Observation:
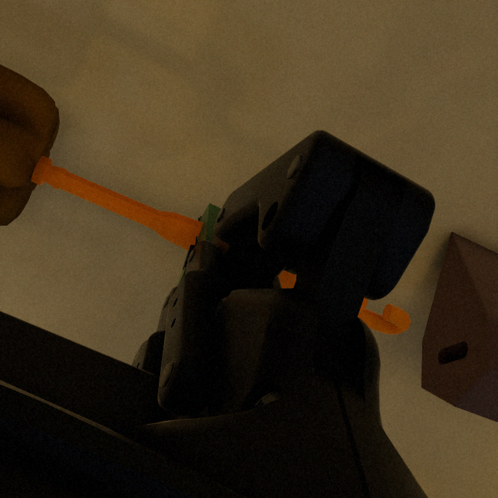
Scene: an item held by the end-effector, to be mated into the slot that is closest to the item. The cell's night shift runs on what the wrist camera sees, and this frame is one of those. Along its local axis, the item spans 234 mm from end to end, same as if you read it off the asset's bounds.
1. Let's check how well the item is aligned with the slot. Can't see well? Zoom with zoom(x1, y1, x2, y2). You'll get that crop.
zoom(320, 280, 480, 440)
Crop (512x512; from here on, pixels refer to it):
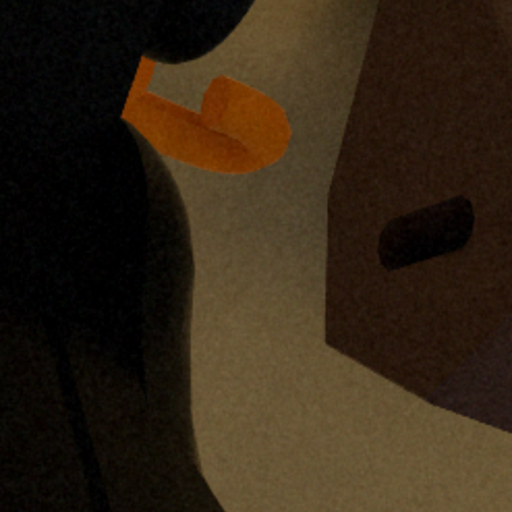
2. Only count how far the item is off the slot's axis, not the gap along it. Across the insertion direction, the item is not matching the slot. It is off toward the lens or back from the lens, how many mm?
Toward the lens, 1.6 mm.
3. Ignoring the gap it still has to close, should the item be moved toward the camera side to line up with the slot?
No
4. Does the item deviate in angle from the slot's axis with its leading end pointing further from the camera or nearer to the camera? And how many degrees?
1° further
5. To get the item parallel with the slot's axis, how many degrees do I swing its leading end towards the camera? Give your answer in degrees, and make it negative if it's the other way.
+1
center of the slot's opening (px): (424, 233)
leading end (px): (274, 151)
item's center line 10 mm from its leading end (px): (211, 124)
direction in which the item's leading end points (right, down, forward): [0.88, 0.39, 0.27]
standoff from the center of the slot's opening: 27.1 mm
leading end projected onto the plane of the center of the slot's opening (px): (439, 218)
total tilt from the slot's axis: 2°
